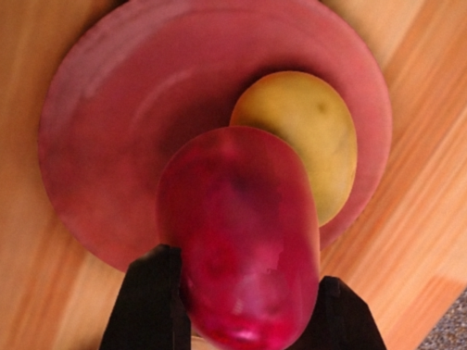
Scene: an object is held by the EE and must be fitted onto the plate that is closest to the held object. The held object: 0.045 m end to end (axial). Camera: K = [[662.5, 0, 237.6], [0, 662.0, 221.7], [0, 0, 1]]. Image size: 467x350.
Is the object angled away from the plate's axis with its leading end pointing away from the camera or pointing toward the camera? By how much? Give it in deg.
toward, 1°

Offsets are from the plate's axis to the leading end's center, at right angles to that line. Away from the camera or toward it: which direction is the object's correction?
Away from the camera.

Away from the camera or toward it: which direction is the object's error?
Toward the camera.

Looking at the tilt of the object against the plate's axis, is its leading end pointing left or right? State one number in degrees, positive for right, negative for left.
2

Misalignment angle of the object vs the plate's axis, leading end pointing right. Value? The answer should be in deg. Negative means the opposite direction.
2

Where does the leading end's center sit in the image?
[229, 197]

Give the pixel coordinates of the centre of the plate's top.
[219, 154]

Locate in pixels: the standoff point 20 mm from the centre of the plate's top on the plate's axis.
[228, 194]

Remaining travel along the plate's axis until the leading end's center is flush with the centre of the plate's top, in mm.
28.1 mm

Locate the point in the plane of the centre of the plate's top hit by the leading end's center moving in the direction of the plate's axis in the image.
[215, 139]

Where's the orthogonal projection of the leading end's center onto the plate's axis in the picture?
[232, 213]
